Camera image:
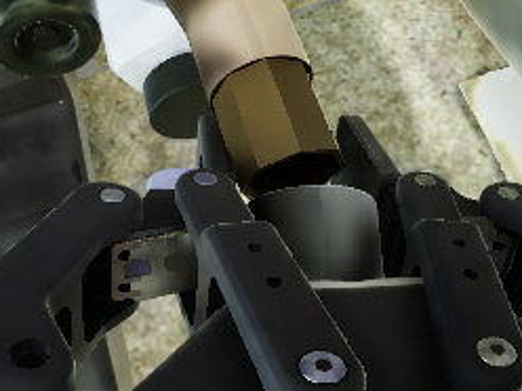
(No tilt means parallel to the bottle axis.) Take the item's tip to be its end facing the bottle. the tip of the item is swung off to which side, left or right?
right

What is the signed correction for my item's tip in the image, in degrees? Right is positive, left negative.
-14.5°

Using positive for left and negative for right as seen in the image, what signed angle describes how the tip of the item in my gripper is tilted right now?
-14.5°
